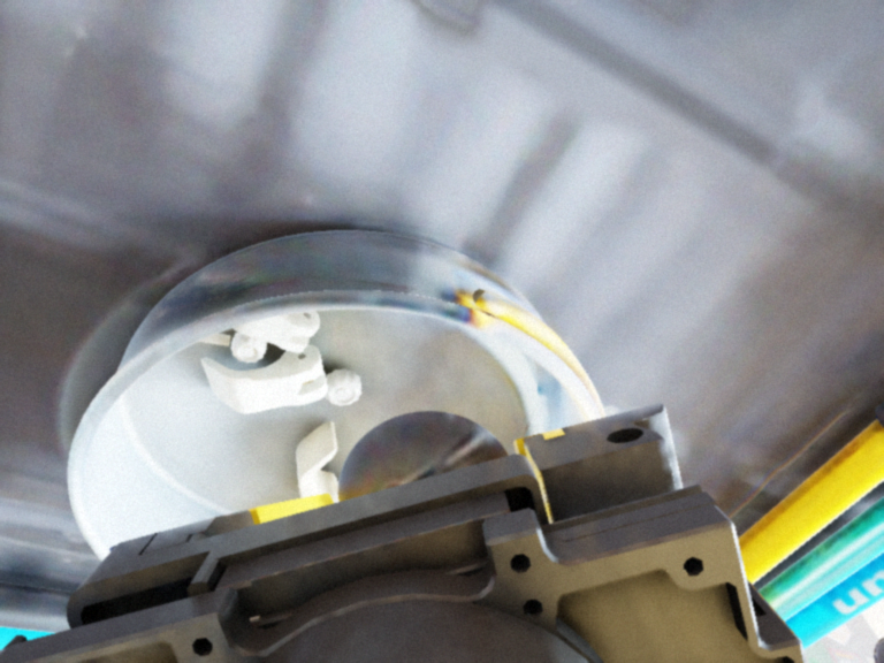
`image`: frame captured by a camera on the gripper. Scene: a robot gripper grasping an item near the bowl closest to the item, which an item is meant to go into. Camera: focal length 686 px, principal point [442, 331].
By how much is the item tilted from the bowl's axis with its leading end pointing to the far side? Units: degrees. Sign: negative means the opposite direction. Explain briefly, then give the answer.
If it were straight, the item would be seen about 52° from end-on
It's seen about 31° from end-on
Its back end leans 52 - 31 = 21° to the near side, so its leading end points to the far side
Answer: 21

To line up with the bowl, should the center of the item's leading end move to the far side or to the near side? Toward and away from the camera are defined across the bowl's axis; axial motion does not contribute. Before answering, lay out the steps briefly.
Leading end at [427, 491], bowl at [352, 511]
Gap along the axis ≈ 12.2 mm
Pushed straight in, it lands at [423, 457]
Its miss has a component of 47.6 px to the near side
Scale that way ≈ 2.23 px/mm
Offset = 47.6 / 2.23 = 21.3 mm
Answer: far side

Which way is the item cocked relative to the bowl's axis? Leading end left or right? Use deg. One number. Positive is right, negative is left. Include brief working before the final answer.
Leading end at [427, 491]
10 mm back along its center line: [429, 512]
If it were straight, that would be at [431, 523]
The difference has a component of 2.4 px left
At about 3.92 px/mm, that's 2.4 / 3.92 = 0.6 mm
Its back end leans asin(0.6 / 10) = 3° that way, so its leading end points right
Answer: 3

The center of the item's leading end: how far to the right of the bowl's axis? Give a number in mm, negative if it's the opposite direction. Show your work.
Leading end at [427, 491], bowl at [352, 511]
Gap along the axis ≈ 12.2 mm
Pushed straight in, it lands at [423, 457]
Its miss has a component of 74.7 px right
Scale that way ≈ 3.47 px/mm
Offset = 74.7 / 3.47 = 21.5 mm
Answer: 21.5

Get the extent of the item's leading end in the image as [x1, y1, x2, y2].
[338, 410, 516, 567]

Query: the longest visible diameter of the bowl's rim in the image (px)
516 px

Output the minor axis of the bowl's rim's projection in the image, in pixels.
327 px

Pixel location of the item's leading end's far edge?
[429, 567]

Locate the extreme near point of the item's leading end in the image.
[426, 410]

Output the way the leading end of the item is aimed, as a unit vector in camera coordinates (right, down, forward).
[-0.05, -0.31, 0.95]

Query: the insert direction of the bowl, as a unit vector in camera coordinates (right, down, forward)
[-0.11, -0.62, 0.78]

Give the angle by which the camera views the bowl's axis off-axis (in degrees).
53°
